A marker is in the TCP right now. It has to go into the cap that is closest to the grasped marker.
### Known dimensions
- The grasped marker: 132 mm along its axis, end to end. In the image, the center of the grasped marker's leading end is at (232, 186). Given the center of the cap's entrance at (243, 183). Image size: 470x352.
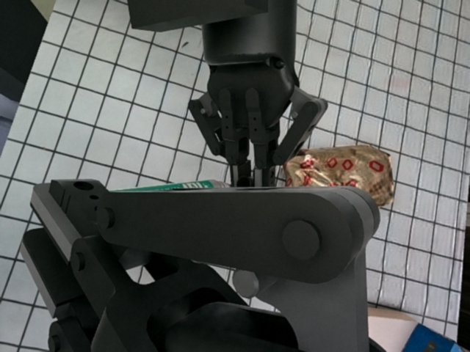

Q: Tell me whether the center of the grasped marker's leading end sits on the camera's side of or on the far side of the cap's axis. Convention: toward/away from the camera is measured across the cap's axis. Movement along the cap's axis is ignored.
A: camera's side
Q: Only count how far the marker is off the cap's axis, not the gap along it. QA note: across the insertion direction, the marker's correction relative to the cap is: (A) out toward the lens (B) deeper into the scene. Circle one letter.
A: B
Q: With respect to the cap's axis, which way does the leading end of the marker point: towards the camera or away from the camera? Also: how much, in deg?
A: Unclear from this view: probably between 49 deg towards and 16 deg away. I'd look again from closer, or from another side.
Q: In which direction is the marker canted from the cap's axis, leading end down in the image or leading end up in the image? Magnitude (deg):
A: Unclear from this view: somewhere between 17 deg up and 47 deg down. A closer look or another angle would help.
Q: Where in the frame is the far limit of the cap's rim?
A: (237, 182)
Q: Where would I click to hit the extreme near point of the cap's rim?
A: (249, 185)
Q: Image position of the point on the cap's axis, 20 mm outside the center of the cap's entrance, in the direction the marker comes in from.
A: (231, 181)
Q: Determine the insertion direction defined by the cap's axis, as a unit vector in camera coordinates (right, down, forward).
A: [0.52, 0.12, 0.84]
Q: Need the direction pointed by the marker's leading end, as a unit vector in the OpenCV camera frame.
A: [0.51, -0.05, 0.86]
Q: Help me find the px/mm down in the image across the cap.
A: 1.1
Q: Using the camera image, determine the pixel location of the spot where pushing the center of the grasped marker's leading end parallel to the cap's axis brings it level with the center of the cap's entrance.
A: (248, 189)
